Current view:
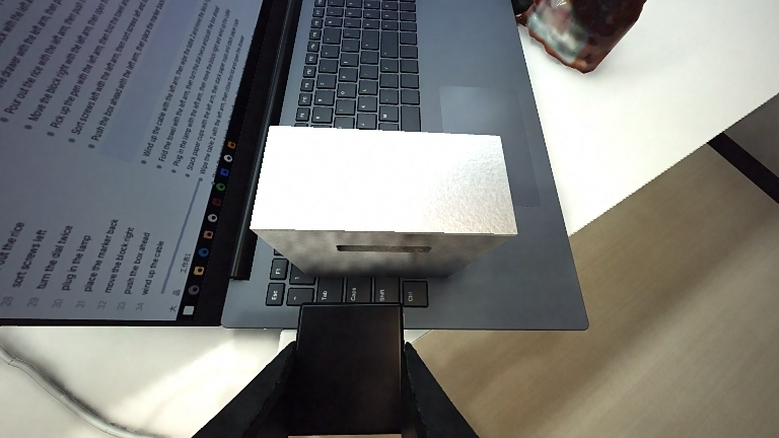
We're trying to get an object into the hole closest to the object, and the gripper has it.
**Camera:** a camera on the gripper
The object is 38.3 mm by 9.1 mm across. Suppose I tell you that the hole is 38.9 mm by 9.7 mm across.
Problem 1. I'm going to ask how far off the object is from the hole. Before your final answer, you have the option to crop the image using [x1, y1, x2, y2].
[250, 158, 530, 438]
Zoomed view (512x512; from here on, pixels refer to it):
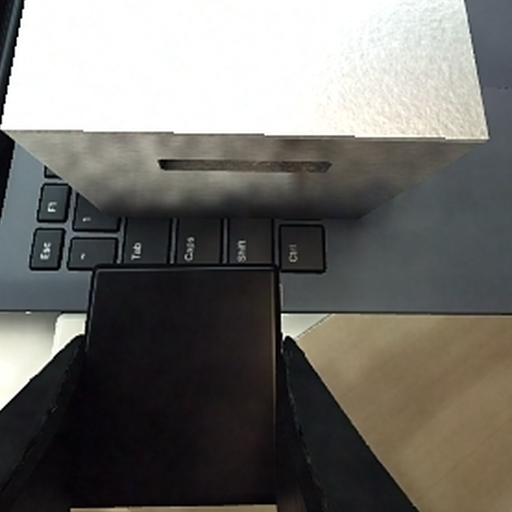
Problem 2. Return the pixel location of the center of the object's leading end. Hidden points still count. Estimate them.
(188, 265)
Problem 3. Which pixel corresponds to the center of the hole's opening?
(245, 166)
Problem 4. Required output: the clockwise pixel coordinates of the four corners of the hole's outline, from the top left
(156, 158), (334, 161), (325, 172), (161, 170)
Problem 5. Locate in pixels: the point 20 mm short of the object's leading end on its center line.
(183, 373)
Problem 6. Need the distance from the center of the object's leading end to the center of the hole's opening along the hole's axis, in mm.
21.6 mm
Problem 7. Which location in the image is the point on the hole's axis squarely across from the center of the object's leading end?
(244, 265)
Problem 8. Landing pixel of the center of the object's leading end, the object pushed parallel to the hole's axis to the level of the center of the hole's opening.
(192, 164)
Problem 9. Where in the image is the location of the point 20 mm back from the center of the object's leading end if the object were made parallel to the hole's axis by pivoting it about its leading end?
(183, 372)
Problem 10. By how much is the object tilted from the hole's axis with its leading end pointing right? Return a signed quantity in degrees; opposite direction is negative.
0
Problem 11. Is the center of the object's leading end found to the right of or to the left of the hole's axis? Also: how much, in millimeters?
left, 11.9 mm
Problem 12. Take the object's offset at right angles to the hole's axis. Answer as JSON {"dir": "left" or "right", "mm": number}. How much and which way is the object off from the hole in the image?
{"dir": "left", "mm": 11.9}
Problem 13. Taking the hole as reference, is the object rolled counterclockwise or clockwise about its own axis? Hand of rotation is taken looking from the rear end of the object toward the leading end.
counterclockwise
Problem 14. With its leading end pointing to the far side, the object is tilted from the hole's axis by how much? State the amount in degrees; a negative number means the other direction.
3
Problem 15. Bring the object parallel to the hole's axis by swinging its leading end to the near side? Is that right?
yes
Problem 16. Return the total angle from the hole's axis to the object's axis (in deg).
3 degrees
